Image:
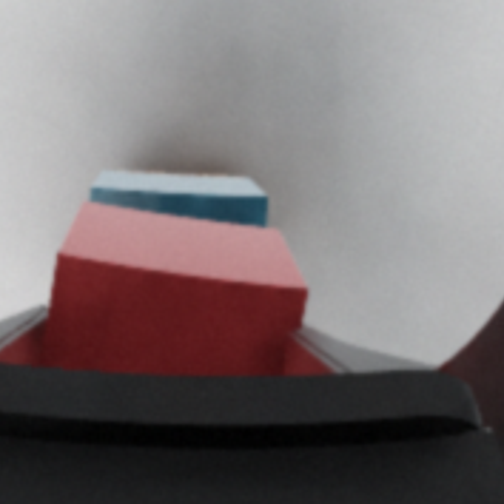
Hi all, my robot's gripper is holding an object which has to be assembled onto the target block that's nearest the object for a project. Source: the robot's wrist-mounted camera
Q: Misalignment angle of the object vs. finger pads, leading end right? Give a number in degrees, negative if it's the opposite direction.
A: 0
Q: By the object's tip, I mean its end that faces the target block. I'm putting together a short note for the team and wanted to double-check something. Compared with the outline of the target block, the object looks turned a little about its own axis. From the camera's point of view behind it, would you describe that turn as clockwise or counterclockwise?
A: Clockwise
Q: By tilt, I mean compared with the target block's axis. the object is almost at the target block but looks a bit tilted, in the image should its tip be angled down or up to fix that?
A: its tip should be angled down.
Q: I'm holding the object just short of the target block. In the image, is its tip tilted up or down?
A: Up
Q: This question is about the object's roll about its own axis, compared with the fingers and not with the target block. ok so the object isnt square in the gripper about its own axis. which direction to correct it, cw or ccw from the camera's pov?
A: ccw
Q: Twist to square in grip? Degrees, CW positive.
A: -7°
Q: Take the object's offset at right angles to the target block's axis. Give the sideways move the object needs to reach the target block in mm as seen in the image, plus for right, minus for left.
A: +2.1 mm
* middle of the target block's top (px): (174, 277)
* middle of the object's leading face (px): (165, 305)
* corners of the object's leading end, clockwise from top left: (82, 200), (279, 228), (245, 400), (54, 372)
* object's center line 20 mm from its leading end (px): (164, 340)
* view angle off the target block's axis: 13 degrees
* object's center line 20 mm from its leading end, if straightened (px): (166, 332)
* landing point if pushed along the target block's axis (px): (164, 285)
